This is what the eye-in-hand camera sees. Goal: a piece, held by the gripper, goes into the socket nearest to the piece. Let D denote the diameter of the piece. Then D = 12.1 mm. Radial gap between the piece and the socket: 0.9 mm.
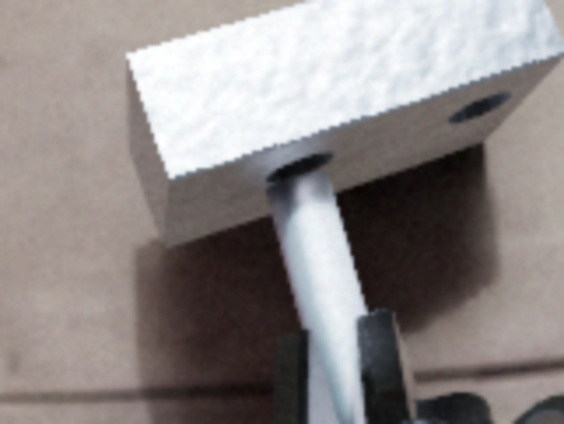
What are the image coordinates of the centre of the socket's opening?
(300, 167)
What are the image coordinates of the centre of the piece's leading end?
(296, 181)
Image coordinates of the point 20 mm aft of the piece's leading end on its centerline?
(324, 282)
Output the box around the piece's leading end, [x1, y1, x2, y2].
[265, 170, 327, 191]
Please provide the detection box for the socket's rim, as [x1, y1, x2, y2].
[265, 152, 335, 182]
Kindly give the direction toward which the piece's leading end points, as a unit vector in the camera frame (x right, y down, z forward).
[-0.25, -0.93, 0.28]
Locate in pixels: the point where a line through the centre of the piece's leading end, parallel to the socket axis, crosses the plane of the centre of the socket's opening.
(292, 171)
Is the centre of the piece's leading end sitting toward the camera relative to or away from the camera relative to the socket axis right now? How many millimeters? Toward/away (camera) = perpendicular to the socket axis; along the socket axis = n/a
Can't tell exactly from this view: somewhere between 6 mm toward and 6 mm away. A closer look or another angle would help.
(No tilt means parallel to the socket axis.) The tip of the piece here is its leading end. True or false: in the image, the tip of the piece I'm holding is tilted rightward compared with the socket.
True
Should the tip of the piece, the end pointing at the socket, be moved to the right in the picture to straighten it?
No
